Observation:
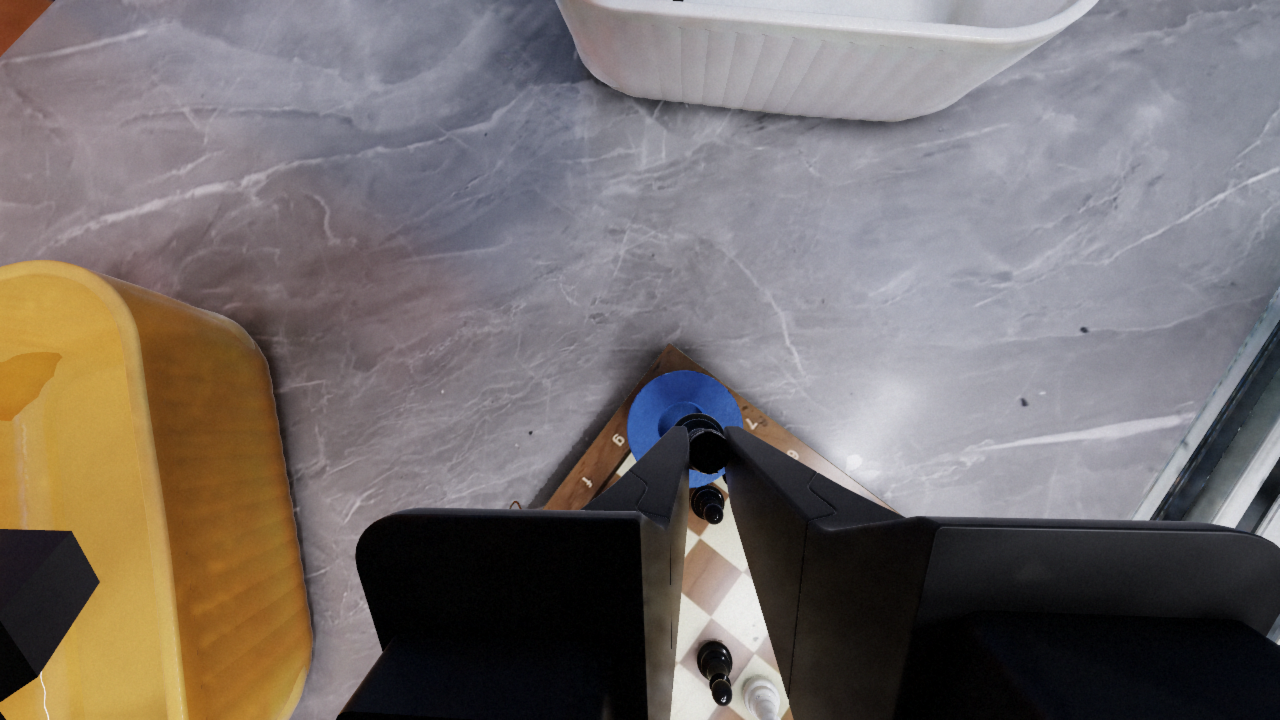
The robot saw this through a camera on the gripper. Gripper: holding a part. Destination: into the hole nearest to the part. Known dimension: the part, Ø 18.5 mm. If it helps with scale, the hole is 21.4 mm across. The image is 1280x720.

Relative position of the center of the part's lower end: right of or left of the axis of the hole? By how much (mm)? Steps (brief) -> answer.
Leading end at (697, 440), hole at (684, 428)
Gap along the axis ≈ 24.7 mm
Pushed straight in, it lands at (689, 434)
Its miss has a component of 5.0 px right
Scale that way ≈ 2.52 px/mm
Offset = 5.0 / 2.52 = 2.0 mm
Answer: right, 2.0 mm

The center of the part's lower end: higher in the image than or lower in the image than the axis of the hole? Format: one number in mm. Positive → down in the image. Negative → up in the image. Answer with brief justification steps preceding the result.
Leading end at (697, 440), hole at (684, 428)
Gap along the axis ≈ 24.7 mm
Pushed straight in, it lands at (689, 434)
Its miss has a component of 5.7 px down in the image
Scale that way ≈ 2.55 px/mm
Offset = 5.7 / 2.55 = 2.2 mm
Answer: 2.2

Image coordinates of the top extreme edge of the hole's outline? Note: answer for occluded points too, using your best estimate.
(684, 401)

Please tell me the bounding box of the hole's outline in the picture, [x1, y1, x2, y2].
[657, 401, 711, 455]

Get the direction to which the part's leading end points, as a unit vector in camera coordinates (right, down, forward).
[0.04, 0.11, 0.99]

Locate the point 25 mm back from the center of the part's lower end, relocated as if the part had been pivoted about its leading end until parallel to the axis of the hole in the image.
(707, 451)
